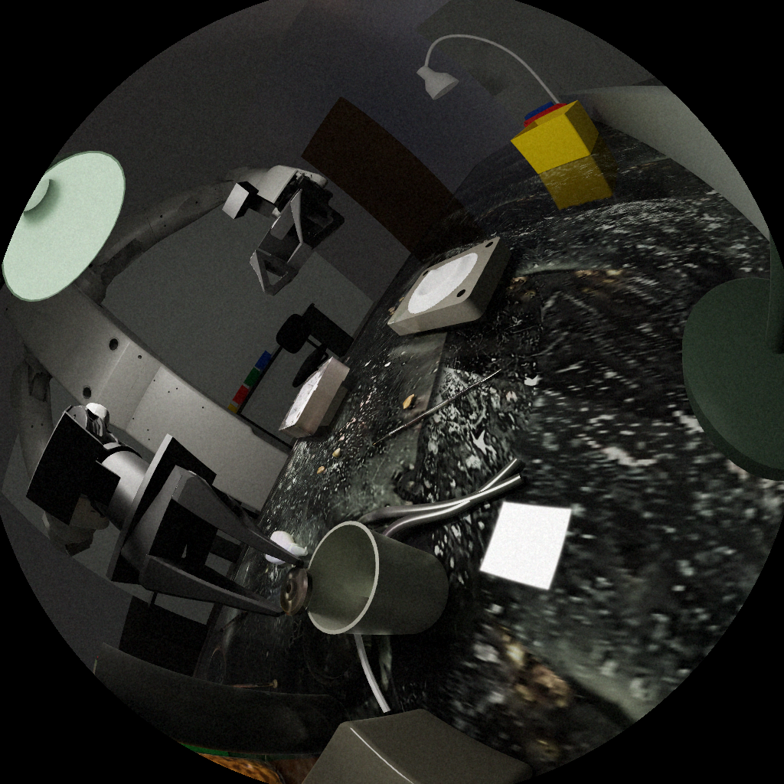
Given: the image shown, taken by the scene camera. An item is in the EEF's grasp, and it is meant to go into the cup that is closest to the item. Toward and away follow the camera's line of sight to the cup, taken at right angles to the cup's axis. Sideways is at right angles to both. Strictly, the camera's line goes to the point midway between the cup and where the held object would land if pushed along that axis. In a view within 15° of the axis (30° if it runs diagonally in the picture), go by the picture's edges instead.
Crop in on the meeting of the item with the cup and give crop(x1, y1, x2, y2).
crop(240, 480, 420, 660)
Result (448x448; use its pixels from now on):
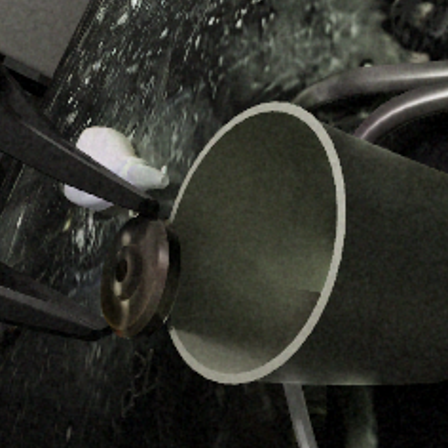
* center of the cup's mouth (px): (239, 239)
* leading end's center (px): (149, 278)
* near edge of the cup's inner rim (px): (333, 252)
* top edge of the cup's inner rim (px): (269, 110)
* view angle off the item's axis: 63.2°
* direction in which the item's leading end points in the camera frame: [0.71, 0.55, 0.44]
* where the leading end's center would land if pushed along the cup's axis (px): (151, 278)
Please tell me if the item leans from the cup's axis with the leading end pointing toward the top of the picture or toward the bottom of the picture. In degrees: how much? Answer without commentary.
0.0°
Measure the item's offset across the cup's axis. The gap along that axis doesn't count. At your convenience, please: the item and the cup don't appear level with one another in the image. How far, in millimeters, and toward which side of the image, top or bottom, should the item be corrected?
Toward the top, 13.8 mm
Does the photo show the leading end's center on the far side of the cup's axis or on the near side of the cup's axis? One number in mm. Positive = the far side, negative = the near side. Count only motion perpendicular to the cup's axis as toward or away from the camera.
+31.1
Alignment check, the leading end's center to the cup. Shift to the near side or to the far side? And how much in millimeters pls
near side, 31.1 mm
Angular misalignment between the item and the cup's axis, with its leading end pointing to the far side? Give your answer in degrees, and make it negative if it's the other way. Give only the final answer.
-0.9
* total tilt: 0.9°
